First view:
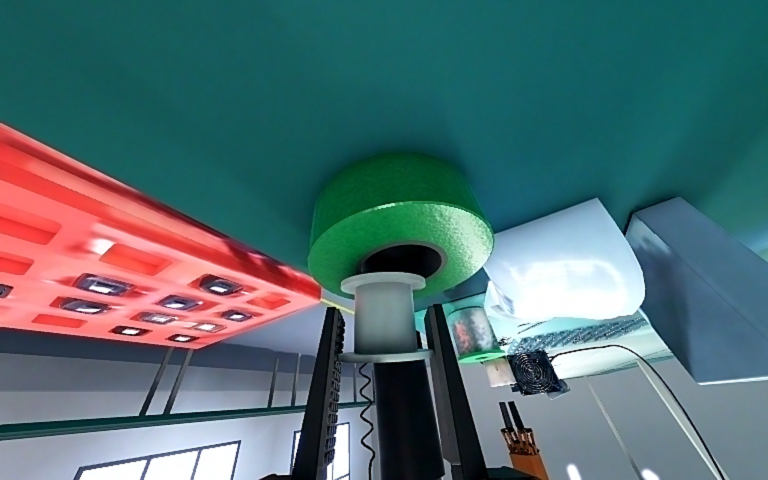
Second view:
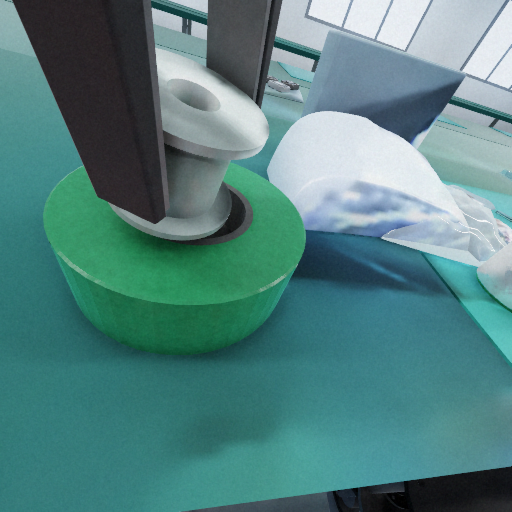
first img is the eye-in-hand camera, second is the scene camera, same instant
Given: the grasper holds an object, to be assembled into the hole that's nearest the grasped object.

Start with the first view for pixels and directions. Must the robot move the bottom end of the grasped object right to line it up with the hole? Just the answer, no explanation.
yes
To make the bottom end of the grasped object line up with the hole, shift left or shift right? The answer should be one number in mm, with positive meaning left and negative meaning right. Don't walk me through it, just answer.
-13
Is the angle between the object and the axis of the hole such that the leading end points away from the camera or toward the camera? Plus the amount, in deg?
13 degrees toward
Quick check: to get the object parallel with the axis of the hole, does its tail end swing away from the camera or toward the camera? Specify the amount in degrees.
13 degrees toward
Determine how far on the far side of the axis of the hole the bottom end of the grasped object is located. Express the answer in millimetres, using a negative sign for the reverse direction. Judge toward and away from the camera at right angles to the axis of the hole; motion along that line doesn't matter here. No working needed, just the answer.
-4
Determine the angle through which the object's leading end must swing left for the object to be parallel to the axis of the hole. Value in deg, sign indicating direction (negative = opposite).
+4
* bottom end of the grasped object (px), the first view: [383, 283]
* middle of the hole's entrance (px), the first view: [401, 268]
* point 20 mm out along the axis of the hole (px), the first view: [406, 297]
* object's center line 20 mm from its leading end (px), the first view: [384, 318]
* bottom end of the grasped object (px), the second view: [173, 192]
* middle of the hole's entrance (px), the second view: [194, 203]
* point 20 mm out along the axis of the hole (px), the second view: [197, 164]
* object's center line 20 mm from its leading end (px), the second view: [182, 151]
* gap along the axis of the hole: 11 mm
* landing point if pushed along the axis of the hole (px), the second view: [172, 212]
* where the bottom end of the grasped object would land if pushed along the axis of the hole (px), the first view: [381, 267]
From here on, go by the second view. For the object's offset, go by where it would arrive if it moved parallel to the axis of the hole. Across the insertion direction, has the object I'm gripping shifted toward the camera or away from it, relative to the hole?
It has shifted toward the camera.
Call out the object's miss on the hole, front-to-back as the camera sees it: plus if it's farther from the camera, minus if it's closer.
-9 mm
